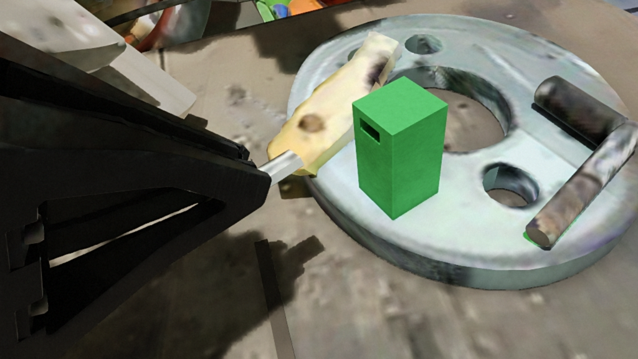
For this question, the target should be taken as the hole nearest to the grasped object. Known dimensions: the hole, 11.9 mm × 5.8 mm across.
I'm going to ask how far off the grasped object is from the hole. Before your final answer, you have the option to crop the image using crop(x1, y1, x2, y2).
crop(260, 50, 430, 220)
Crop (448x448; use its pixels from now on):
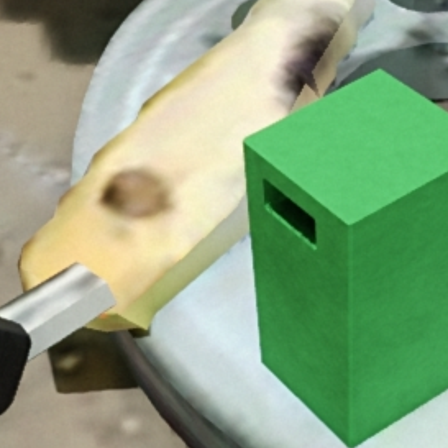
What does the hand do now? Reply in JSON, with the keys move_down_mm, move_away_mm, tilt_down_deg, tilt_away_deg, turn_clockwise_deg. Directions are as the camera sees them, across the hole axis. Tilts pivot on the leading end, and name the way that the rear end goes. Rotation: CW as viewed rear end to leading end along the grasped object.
{"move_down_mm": 4.0, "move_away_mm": 5.0, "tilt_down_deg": -4, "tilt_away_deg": -4, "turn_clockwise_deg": 20}
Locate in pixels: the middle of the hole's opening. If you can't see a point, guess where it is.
[289, 213]
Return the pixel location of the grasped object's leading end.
[97, 281]
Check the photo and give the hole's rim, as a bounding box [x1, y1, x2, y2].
[262, 176, 316, 251]
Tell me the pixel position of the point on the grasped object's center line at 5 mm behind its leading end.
[64, 302]
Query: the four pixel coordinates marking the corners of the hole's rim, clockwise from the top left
[262, 176], [315, 219], [316, 251], [264, 208]
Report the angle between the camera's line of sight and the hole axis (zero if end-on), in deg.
64 deg
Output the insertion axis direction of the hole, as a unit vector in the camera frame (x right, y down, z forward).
[0.84, -0.46, 0.29]
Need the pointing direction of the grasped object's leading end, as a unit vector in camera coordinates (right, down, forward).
[0.82, -0.53, 0.21]
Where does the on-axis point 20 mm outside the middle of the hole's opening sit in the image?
[168, 278]
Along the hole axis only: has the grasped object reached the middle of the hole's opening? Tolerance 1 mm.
No
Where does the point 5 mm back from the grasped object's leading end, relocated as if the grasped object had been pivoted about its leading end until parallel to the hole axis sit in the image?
[63, 299]
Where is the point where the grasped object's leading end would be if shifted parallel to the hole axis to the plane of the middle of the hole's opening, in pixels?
[290, 179]
